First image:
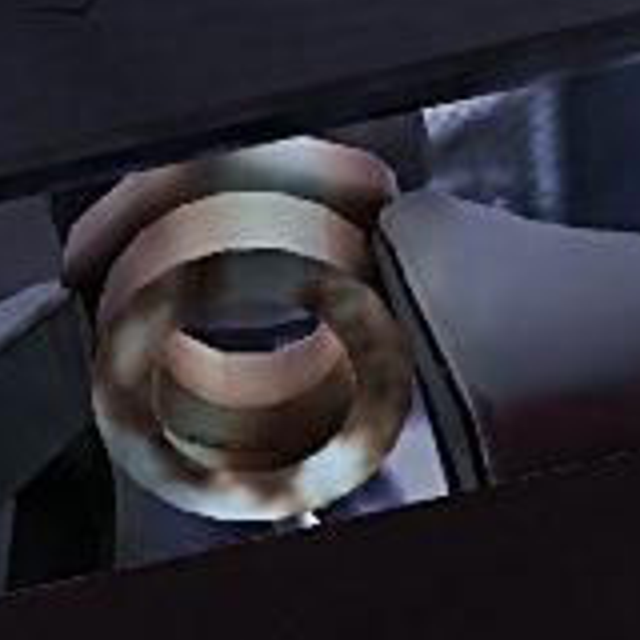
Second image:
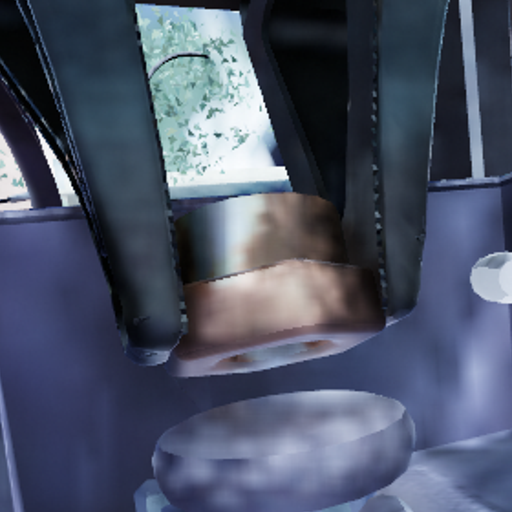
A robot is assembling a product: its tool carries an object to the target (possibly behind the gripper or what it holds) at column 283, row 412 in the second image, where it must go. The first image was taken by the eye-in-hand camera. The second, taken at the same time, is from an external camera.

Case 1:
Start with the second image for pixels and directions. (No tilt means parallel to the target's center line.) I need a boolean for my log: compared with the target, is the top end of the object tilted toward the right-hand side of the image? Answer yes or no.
no

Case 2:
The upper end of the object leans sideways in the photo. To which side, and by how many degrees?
Left, 4°

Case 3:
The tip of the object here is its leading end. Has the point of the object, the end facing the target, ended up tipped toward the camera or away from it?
Toward the camera

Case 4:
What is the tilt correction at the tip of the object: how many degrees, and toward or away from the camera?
14° away from the camera
